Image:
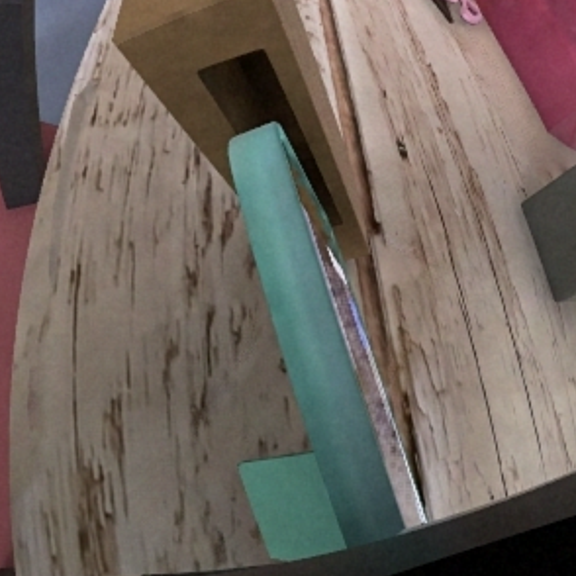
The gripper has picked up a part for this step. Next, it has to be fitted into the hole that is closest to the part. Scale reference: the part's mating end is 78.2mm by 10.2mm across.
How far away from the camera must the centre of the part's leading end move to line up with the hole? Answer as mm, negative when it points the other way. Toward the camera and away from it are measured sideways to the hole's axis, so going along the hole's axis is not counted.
0
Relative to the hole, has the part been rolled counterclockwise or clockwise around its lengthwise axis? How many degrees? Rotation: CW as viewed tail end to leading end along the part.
clockwise, 1.7°
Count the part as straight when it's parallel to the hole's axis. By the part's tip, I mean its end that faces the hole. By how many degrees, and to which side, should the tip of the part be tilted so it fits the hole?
8.4° to the right
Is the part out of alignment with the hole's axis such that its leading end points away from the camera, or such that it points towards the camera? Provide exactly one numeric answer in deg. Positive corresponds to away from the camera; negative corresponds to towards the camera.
-7.4
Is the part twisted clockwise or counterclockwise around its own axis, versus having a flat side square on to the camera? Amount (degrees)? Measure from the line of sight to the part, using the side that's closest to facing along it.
counterclockwise, 6.5°
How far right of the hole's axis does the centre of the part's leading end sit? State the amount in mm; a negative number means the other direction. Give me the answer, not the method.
0
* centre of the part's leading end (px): [288, 182]
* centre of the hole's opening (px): [287, 165]
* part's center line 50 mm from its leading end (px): [347, 368]
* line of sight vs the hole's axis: 54.8°
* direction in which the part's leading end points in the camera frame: [-0.30, -0.94, 0.16]
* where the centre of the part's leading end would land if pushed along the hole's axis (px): [286, 165]
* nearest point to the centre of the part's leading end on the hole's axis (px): [290, 182]
